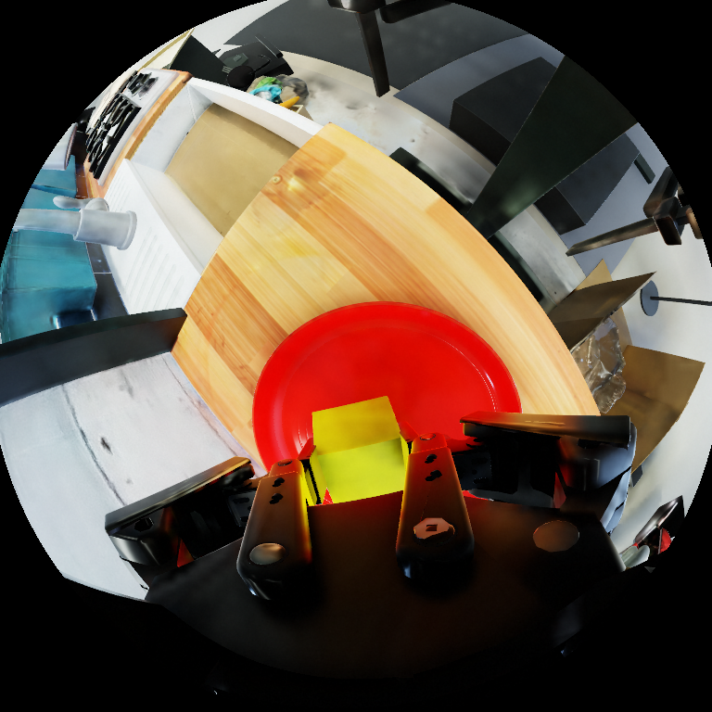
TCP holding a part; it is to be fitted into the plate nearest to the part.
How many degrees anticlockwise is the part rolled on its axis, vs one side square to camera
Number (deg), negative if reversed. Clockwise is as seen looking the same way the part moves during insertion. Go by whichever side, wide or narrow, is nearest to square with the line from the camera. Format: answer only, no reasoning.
3
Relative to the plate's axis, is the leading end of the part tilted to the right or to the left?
left
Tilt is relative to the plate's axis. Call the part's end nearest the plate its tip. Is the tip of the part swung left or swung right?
It's swung left.
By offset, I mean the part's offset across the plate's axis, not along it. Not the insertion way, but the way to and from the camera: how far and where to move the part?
17 mm farther from the camera
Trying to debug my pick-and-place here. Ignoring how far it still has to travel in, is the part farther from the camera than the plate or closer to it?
Closer
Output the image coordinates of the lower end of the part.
[357, 434]
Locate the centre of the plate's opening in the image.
[379, 454]
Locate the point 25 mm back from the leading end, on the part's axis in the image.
[362, 463]
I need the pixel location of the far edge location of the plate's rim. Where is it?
[348, 534]
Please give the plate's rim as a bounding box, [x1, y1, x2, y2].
[255, 306, 520, 540]
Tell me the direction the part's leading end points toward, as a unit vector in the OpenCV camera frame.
[-0.09, -0.27, 0.96]
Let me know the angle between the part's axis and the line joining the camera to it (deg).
34 degrees
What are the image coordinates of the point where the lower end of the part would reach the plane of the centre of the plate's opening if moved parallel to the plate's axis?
[361, 423]
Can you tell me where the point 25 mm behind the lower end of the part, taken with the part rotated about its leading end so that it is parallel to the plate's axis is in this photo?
[345, 459]
